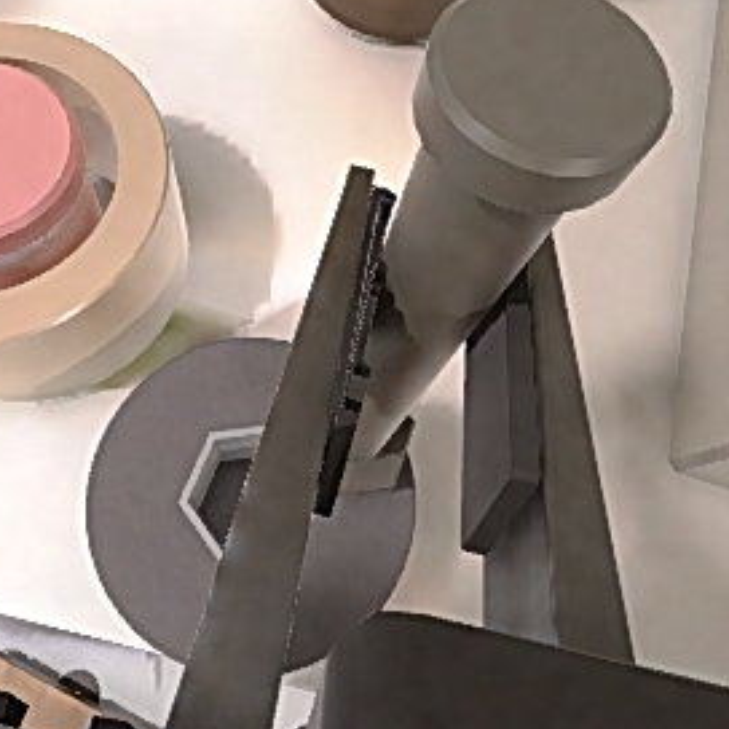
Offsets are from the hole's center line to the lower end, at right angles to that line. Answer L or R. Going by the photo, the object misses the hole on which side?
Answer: R
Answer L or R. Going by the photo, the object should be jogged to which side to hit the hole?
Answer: L
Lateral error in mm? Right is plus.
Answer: 25 mm
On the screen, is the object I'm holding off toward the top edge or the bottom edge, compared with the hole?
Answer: top
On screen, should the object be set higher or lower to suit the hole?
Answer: lower
